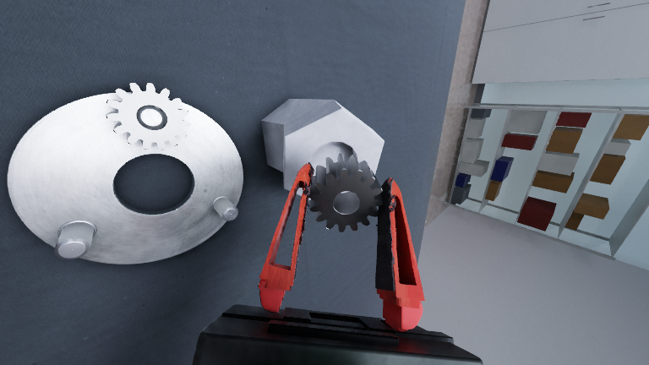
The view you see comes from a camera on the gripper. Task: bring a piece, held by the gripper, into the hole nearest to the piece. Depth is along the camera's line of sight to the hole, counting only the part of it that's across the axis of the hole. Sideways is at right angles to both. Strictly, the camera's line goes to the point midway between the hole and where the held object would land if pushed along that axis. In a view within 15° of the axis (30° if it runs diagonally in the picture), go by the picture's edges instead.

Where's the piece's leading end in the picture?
(342, 183)

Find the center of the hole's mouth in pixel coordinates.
(333, 165)

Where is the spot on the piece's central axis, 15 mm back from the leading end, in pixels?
(344, 194)

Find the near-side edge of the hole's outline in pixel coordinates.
(323, 144)

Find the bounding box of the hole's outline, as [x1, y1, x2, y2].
[308, 141, 357, 186]

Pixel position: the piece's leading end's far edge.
(352, 207)

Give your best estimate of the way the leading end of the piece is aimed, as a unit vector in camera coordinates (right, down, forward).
[-0.01, -0.45, 0.89]

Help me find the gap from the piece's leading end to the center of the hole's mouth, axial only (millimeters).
45 mm

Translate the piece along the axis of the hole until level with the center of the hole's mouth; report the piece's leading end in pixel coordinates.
(329, 153)

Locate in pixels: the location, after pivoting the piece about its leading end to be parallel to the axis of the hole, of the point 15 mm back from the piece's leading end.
(348, 196)

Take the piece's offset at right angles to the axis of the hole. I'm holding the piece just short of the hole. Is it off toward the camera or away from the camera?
It's off toward the camera.

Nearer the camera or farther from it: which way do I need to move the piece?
Farther from it.

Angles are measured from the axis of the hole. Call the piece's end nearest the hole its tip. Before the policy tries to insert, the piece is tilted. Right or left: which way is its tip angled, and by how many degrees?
Right, 6 degrees

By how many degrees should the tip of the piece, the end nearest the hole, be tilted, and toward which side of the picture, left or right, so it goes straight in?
6° to the left

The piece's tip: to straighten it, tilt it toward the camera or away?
Toward, by 10°.
